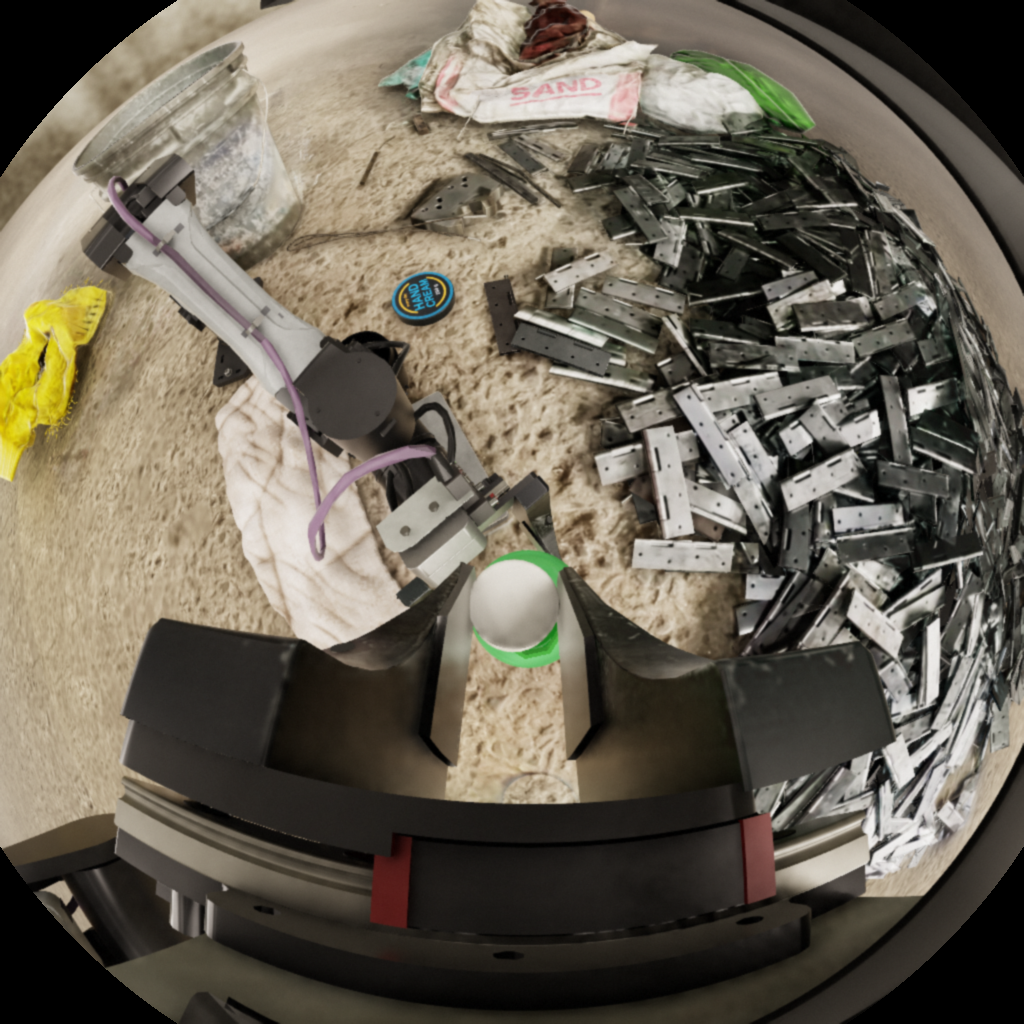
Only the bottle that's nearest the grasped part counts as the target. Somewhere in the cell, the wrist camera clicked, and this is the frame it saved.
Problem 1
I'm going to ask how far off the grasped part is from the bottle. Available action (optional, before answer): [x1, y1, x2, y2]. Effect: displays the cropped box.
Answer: [440, 550, 600, 710]
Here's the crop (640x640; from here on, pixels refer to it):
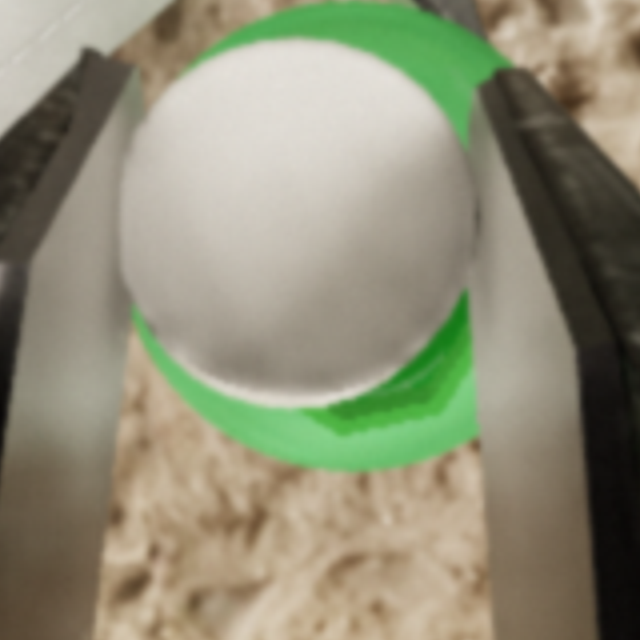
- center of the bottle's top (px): [364, 306]
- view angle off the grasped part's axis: 10°
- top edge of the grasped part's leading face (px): [291, 81]
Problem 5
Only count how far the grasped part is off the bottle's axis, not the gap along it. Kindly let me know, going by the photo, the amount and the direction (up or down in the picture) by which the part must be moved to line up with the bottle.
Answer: Down, 6.3 mm
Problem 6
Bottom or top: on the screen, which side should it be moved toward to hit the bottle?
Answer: bottom
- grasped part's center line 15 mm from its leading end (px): [296, 212]
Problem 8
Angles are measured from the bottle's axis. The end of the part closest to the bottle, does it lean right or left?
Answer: It leans left.
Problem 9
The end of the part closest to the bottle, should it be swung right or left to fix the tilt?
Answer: It should be swung right.
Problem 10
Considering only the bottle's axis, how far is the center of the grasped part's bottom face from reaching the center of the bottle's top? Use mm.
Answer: Can't tell exactly when looking along the axis: probably 0 to 14 mm. A side view would settle it.
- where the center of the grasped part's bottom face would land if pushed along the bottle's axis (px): [293, 239]
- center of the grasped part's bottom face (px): [292, 242]
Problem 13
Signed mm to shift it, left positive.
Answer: -6.5 mm
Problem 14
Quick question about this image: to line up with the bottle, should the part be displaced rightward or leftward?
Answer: It should be displaced rightward.
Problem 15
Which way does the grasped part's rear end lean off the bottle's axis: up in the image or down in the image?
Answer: up
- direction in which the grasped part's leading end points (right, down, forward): [-0.02, 0.39, 0.92]
